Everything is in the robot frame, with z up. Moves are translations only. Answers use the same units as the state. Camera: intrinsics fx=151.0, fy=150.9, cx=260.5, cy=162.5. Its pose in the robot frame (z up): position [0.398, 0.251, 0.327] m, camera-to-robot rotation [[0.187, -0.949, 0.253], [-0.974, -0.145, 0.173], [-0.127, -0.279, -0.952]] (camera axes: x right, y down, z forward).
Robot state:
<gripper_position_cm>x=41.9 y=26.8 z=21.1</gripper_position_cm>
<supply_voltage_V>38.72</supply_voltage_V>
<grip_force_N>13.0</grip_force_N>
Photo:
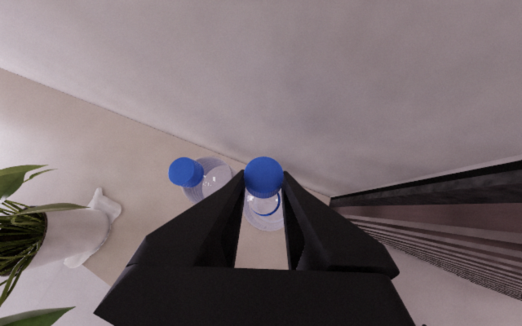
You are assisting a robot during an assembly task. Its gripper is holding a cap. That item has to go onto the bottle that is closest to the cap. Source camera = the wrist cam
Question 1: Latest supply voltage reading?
38.72 V
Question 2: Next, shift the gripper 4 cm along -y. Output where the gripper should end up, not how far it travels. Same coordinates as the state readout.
x=41.9 y=22.8 z=21.1
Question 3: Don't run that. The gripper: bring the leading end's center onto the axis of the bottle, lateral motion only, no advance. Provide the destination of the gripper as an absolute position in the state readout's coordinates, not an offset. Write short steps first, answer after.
Now at x=41.9 y=26.8 z=21.1
Move by x=-1.4 y=0.0 z=0.0
x: 41.9 - 1.4 = 40.5
y: 26.8 + 0.0 = 26.8
z: 21.1 + 0.0 = 21.1
Final answer: x=40.5 y=26.8 z=21.1
